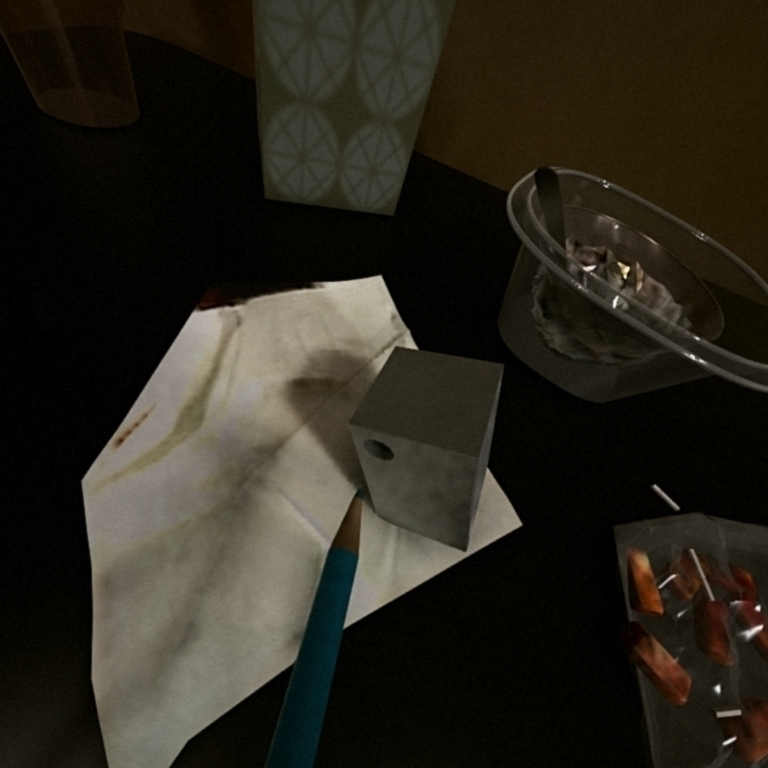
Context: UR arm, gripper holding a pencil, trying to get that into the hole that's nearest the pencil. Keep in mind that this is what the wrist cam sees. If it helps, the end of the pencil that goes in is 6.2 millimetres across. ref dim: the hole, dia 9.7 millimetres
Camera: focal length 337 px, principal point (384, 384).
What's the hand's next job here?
Swing the pencil's rear end 10.9° left and 11.1° away from the camera, pivoting on its leading end. Shift the pencil 2.0 mm away from the camera. Then slide it straight in.
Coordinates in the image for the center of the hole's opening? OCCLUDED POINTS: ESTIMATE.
(378, 450)
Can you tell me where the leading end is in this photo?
(362, 480)
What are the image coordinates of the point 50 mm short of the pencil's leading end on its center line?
(293, 748)
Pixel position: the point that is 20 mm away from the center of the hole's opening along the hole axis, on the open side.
(347, 512)
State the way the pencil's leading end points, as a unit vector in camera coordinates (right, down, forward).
[0.17, -0.63, 0.76]
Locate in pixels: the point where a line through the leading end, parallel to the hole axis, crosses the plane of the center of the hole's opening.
(379, 446)
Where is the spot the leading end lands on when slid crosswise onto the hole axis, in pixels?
(361, 483)
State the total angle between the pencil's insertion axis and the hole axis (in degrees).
15.5°
